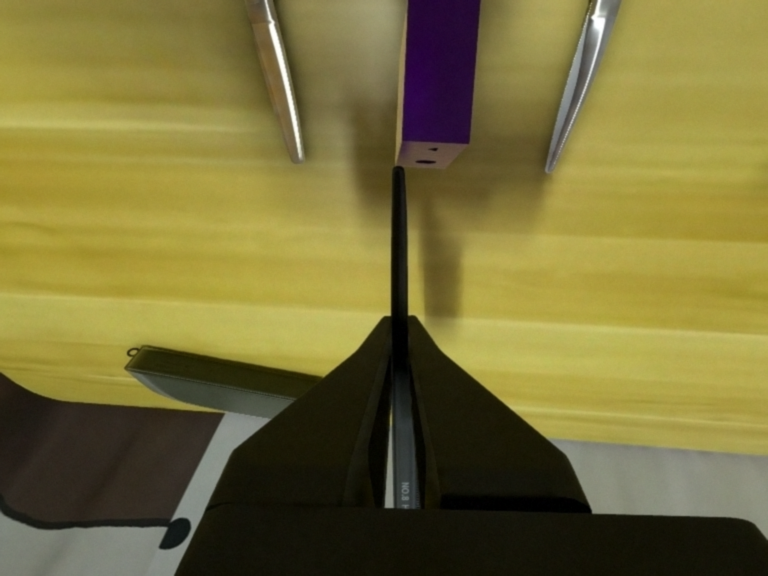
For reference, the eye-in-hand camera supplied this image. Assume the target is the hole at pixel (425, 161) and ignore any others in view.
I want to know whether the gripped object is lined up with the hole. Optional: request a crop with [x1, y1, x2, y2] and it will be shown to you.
[310, 120, 450, 260]
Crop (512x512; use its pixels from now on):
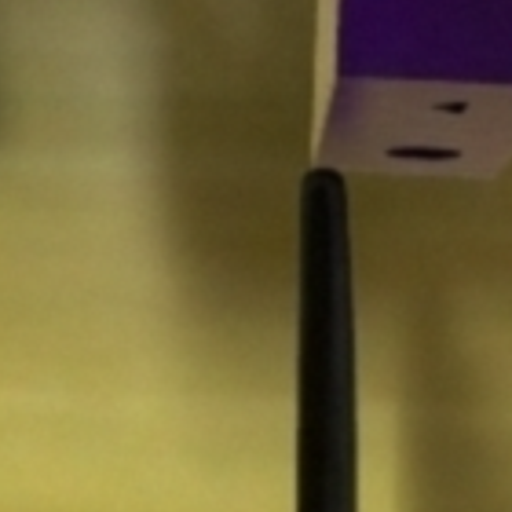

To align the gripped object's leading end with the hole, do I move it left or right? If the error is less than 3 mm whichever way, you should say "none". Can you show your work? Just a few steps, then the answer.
Leading end at x=322, y=168, hole at x=423, y=153
Gap along the axis ≈ 1.7 mm
Pushed straight in, it lands at x=323, y=149
Its miss has a component of 99.9 px left
Scale that way ≈ 10.19 px/mm
Offset = 99.9 / 10.19 = 9.8 mm
Answer: Right

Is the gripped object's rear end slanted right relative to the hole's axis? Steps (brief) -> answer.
Leading end at x=322, y=168
30 mm back along its center line: x=326, y=474
If it were straight, that would be at x=309, y=474
The difference has a component of 17.3 px right
At about 9.74 px/mm, that's 17.3 / 9.74 = 1.8 mm
Its rear end leans asin(1.8 / 30) = 3° that way, so its leading end points left
Answer: Yes
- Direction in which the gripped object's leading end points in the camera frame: [-0.02, -0.99, -0.14]
